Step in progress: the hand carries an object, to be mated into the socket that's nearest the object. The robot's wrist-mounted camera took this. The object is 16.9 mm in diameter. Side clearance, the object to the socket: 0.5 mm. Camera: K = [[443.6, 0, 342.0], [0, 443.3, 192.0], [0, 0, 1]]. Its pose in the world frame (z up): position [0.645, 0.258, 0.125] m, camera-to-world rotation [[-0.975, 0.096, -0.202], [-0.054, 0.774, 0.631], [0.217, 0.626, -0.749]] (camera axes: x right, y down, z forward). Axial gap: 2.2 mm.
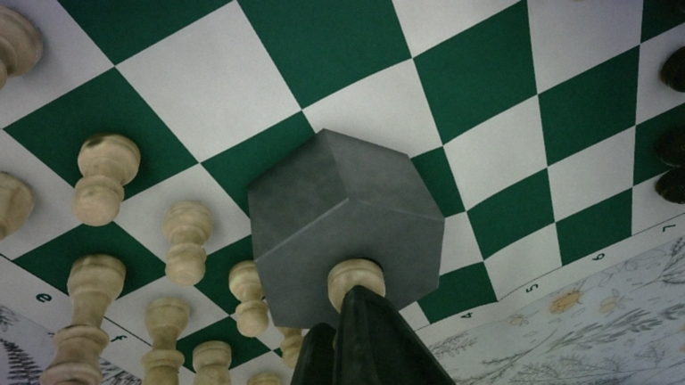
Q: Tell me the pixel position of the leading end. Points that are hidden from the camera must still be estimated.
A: [355, 278]
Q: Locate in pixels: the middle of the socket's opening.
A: [355, 277]
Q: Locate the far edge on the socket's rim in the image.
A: [360, 293]
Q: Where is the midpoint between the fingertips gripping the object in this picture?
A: [374, 327]
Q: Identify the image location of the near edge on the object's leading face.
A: [349, 258]
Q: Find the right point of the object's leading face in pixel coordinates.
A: [382, 272]
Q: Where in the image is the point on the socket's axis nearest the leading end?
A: [357, 282]
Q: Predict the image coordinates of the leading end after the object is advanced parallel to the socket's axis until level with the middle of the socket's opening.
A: [353, 272]
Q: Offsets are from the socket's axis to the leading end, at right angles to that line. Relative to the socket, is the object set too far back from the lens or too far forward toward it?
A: Too far forward toward the lens, 2.5 mm.
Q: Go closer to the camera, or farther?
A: Farther.
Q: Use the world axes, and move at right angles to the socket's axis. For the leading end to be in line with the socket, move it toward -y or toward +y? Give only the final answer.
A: +y
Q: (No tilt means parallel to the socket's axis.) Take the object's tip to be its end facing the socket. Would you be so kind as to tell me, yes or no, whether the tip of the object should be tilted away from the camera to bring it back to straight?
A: No
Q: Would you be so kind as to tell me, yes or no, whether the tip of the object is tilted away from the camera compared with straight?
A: Yes
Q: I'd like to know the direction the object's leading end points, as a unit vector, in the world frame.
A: [-0.17, 0.08, -0.98]
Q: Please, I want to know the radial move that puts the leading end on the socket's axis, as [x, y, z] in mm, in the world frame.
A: [-0.8, 2.3, 0.0]
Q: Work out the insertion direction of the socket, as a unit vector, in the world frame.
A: [0.00, 0.00, -1.00]
